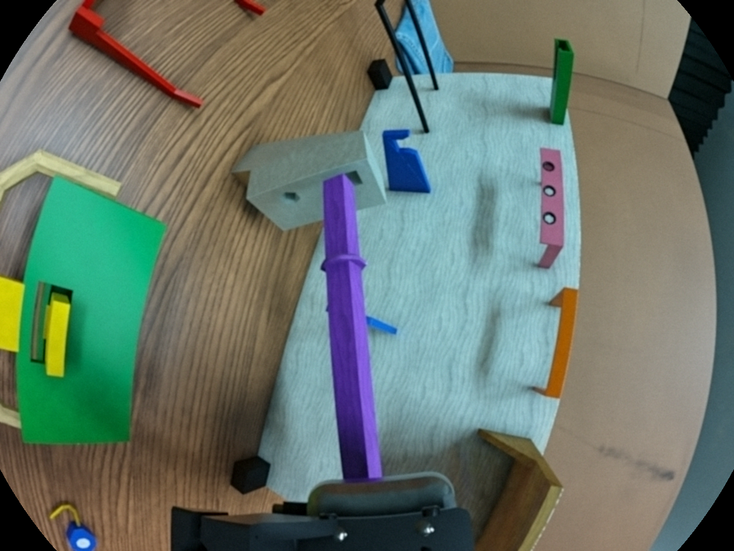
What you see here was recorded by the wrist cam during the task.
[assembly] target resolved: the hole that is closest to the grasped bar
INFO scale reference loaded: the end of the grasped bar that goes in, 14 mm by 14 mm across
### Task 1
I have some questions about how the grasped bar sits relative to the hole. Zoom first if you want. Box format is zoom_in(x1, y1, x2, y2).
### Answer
zoom_in(270, 150, 400, 280)
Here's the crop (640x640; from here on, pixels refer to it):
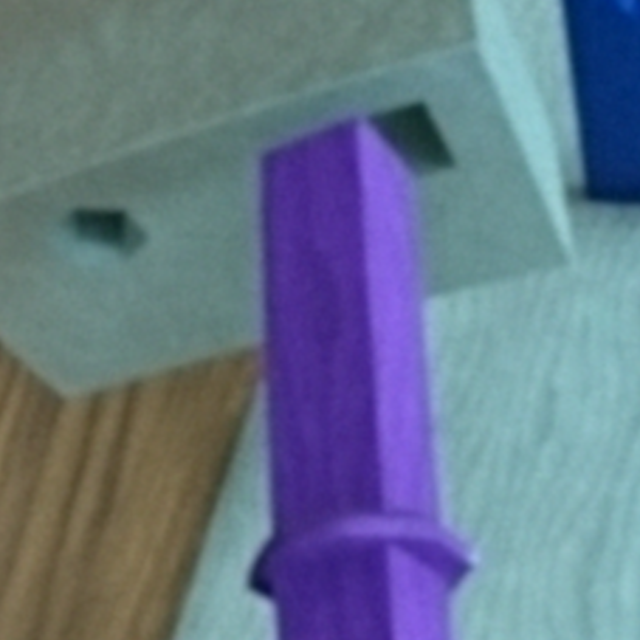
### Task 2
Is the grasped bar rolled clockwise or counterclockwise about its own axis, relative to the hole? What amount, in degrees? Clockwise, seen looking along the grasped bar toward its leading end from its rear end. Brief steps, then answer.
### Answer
Across its leading end, its midline runs from (287, 181) to (385, 143)
Matched to the hole, that would run from (283, 177) to (388, 147)
So it's rolled about 8° counterclockwise
=> Counterclockwise, 8°
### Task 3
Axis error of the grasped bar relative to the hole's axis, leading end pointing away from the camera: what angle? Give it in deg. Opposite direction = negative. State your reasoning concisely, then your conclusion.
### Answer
Leading end at (335, 162)
50 mm back along its center line: (358, 528)
If it were straight, that would be at (359, 523)
The difference has a component of 4.6 px farther from the camera
At about 4.0 px/mm, that's 4.6 / 4.0 = 1.2 mm
Its rear end leans asin(1.2 / 50) = 1° that way, so its leading end points closer to the camera
=> -1
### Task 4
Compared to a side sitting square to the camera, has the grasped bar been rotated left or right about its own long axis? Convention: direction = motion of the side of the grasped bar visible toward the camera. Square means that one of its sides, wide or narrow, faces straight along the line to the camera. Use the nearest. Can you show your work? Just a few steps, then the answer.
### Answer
Across its leading end, its midline runs from (287, 181) to (385, 143)
Square to the camera, that would run from (279, 166) to (392, 159)
So it's rolled about 27° left
=> Left
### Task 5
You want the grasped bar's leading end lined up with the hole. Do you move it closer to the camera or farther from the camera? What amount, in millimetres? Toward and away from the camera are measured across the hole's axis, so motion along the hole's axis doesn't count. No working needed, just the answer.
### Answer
Farther, 10.5 mm
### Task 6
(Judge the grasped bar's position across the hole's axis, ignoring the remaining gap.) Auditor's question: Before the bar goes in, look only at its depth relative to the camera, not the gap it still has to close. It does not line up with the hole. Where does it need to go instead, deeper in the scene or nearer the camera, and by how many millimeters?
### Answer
Deeper in the scene, 10.5 mm
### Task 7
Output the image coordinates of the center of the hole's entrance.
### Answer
(388, 148)
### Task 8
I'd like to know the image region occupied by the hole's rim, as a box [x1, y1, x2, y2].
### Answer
[315, 99, 458, 195]
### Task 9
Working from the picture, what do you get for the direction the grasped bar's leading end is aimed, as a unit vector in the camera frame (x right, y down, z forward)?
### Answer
[-0.09, -0.94, 0.34]
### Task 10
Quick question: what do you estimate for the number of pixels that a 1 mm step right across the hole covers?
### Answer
7.4
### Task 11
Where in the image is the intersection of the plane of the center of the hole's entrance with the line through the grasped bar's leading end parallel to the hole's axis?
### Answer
(332, 101)
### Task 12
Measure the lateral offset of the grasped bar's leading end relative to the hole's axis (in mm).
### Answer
12.5 mm
